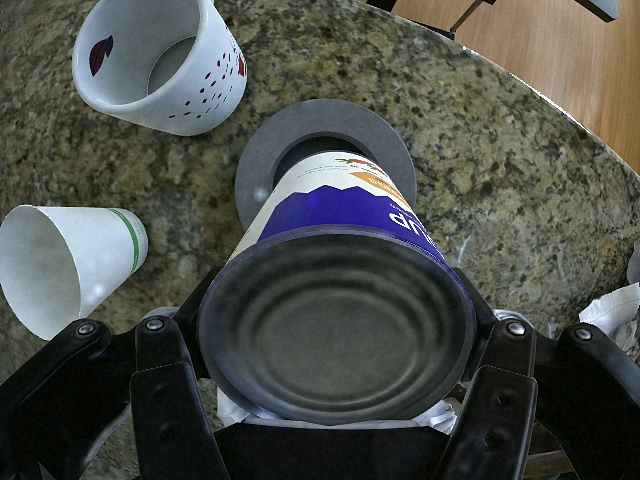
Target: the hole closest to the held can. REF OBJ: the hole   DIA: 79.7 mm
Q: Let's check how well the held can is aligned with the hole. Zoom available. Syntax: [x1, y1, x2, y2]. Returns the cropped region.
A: [120, 80, 510, 470]
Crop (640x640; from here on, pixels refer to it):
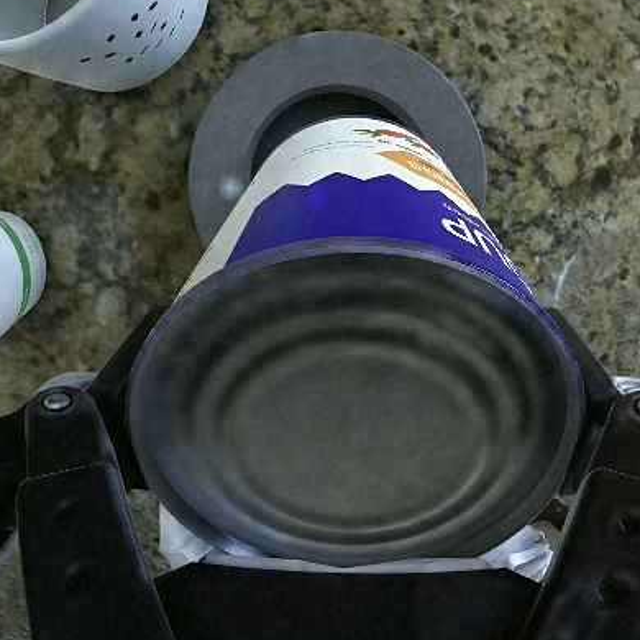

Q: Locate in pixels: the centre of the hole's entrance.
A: (339, 180)

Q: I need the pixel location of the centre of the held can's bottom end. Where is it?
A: (354, 223)

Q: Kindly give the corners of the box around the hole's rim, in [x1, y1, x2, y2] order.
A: [243, 84, 434, 275]

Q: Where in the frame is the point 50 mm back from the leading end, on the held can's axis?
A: (354, 289)

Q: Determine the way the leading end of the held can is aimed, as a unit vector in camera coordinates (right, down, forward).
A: [0.04, -0.41, 0.91]

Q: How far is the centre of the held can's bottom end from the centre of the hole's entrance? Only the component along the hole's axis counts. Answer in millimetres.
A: Can't tell exactly when looking along the axis: about 27 to 50 mm. A side view would help.

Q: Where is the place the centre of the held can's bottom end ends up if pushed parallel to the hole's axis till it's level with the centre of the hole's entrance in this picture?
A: (347, 212)

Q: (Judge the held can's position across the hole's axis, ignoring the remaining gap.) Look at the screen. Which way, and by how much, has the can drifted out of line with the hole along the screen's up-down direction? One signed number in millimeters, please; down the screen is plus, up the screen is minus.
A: +13.4 mm

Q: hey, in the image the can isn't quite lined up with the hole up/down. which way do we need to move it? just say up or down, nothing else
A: up

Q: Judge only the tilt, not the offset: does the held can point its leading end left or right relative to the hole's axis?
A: right

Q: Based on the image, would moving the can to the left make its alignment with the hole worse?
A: No

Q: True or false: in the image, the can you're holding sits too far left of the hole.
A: False

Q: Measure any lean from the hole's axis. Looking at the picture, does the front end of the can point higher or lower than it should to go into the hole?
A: higher

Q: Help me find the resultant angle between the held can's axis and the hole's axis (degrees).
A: 13.6 deg
